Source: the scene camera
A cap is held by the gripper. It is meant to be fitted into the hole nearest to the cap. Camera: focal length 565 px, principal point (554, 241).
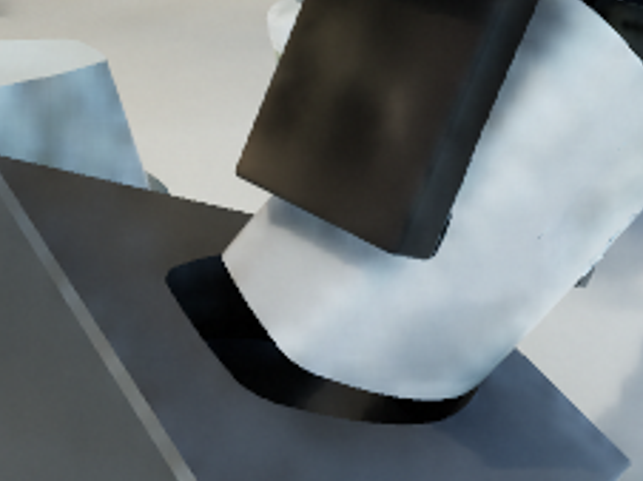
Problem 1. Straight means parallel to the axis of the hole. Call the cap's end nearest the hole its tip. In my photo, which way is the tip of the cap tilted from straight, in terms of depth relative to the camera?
Away from the camera
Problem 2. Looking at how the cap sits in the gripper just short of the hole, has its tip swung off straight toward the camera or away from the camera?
Its tip has swung 2° away from the camera.
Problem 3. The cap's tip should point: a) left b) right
b
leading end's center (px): (383, 315)
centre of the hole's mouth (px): (359, 331)
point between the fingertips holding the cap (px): (452, 260)
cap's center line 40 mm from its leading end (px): (580, 96)
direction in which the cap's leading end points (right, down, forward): [-0.68, 0.73, 0.13]
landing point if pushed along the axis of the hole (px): (370, 332)
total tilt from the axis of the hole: 5°
